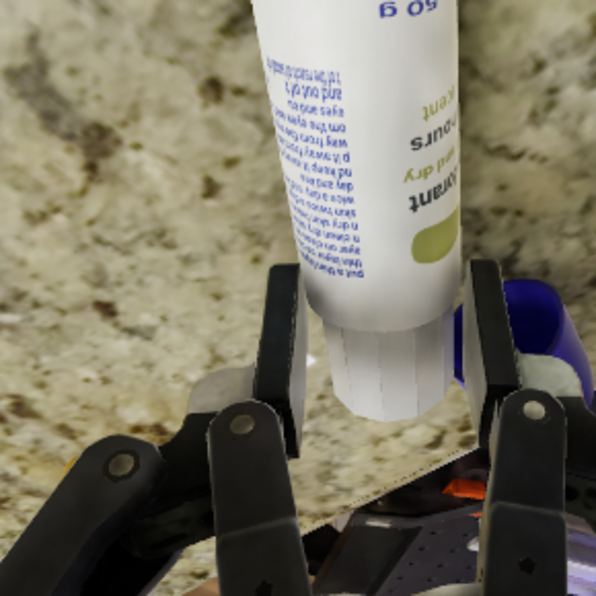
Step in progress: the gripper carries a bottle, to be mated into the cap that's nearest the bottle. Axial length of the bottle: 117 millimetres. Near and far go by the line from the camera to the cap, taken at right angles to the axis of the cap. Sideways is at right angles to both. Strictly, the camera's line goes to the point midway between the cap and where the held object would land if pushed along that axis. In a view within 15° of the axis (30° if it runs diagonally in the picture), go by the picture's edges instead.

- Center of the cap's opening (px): (502, 328)
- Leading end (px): (393, 373)
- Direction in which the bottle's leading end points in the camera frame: [0.00, 0.78, 0.62]
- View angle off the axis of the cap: 43°
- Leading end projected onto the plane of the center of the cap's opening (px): (412, 396)
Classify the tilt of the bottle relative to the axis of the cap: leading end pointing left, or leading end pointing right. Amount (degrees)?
23° left
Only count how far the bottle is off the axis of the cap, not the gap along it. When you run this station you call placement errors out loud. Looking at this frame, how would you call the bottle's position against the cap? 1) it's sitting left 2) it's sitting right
1
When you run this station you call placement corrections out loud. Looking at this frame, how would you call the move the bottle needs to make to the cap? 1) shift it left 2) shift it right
2
